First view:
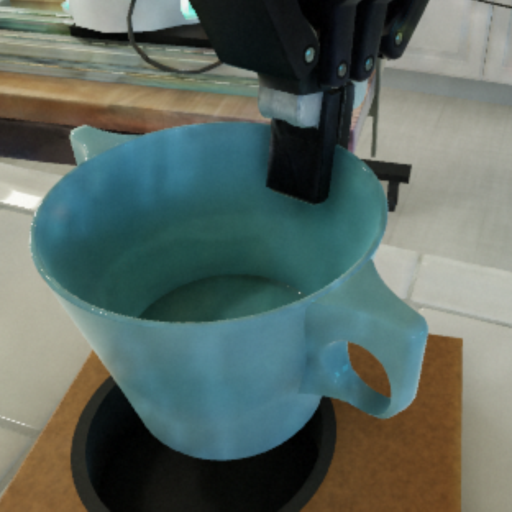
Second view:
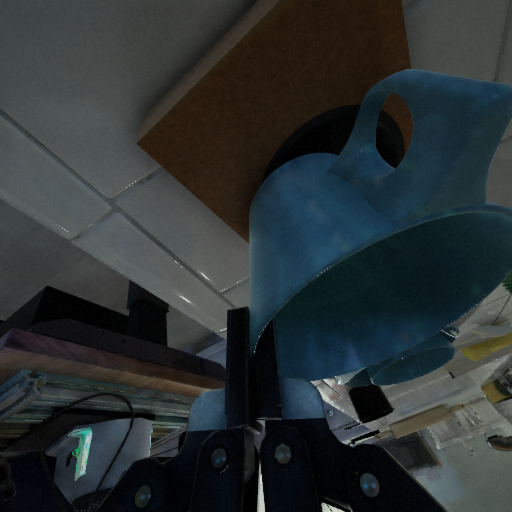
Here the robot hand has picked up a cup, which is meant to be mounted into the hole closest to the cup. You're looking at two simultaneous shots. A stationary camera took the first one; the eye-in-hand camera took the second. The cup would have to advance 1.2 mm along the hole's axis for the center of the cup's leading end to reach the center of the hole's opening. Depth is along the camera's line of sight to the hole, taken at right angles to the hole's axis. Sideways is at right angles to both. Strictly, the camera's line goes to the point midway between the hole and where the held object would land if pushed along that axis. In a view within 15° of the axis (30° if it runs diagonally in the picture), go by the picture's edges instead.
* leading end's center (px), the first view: [231, 382]
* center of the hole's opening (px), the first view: [206, 426]
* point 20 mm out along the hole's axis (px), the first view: [201, 383]
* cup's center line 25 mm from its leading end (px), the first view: [226, 327]
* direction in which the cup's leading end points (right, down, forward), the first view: [0.01, 0.84, 0.54]
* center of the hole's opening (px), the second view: [332, 190]
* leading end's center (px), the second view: [303, 207]
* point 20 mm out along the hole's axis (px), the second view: [351, 211]
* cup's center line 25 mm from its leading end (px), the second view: [323, 236]
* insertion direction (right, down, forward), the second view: [-0.25, -0.68, 0.69]
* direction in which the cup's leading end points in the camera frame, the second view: [-0.26, -0.69, 0.68]
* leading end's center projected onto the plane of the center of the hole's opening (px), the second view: [302, 206]
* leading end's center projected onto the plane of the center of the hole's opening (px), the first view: [231, 385]

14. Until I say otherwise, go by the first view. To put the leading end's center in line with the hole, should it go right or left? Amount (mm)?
left, 9.4 mm
